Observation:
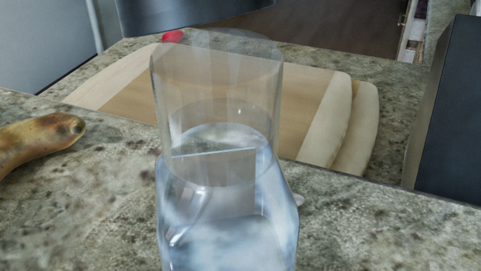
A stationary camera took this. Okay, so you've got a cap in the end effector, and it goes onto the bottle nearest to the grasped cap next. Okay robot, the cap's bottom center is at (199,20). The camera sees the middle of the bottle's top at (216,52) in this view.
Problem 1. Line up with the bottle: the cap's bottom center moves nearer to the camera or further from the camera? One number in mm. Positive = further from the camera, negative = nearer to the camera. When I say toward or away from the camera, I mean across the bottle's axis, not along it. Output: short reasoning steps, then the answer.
Bottom at (199,20), bottle at (216,52)
Gap along the axis ≈ 11.7 mm
Pushed straight on, it lands at (202,54)
Its miss has a component of 1.4 px nearer to the camera
Scale that way ≈ 1.36 px/mm
Offset = 1.4 / 1.36 = 1.0 mm
So: 1.0
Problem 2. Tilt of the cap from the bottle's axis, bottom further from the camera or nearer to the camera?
nearer
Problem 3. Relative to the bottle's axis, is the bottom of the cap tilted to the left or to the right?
right
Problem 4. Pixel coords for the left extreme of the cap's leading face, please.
(124,37)
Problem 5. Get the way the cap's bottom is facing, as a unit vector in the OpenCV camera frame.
[0.21, 0.92, 0.32]
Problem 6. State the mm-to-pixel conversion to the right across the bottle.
3.0
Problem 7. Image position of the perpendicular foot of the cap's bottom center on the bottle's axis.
(215,18)
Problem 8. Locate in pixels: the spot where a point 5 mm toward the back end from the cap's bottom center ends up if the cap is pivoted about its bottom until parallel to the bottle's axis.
(198,4)
